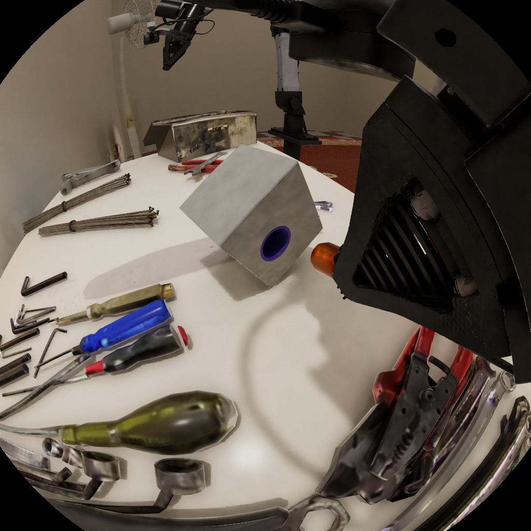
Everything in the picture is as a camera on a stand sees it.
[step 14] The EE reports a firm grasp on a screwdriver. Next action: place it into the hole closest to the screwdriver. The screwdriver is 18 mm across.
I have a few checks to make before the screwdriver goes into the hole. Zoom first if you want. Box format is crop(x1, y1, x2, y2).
crop(240, 140, 370, 270)
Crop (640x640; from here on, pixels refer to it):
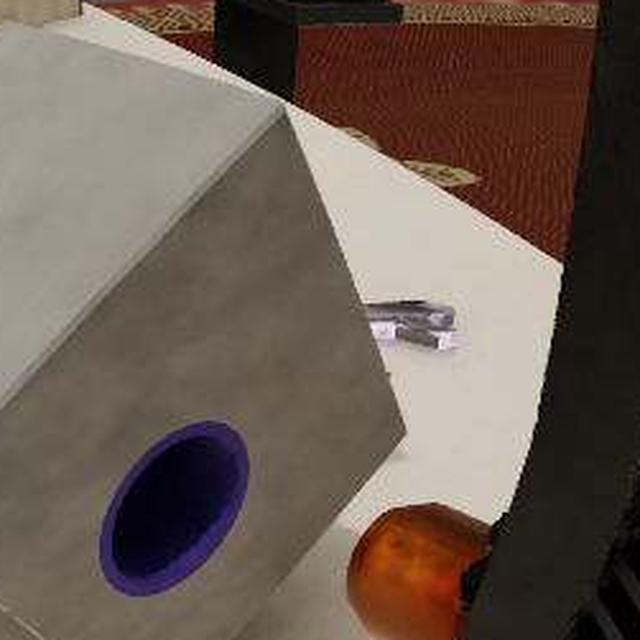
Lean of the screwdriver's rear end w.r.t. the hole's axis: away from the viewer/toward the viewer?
Toward
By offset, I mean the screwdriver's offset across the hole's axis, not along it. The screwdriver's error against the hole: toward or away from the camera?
Toward
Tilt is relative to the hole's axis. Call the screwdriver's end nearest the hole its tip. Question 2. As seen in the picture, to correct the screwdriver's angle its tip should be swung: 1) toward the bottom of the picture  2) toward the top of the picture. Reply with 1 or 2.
2
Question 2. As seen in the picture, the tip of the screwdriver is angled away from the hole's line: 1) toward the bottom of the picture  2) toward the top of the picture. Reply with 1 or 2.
1
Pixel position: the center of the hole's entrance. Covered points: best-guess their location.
(177, 511)
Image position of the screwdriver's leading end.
(389, 565)
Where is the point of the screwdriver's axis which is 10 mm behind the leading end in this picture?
(456, 597)
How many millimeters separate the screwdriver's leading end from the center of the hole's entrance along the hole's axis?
32.7 mm
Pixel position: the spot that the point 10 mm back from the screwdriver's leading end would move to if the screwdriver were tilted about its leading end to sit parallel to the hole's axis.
(457, 612)
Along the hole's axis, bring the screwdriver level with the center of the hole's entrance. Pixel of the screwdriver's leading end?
(195, 435)
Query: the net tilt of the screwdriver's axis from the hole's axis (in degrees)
14°
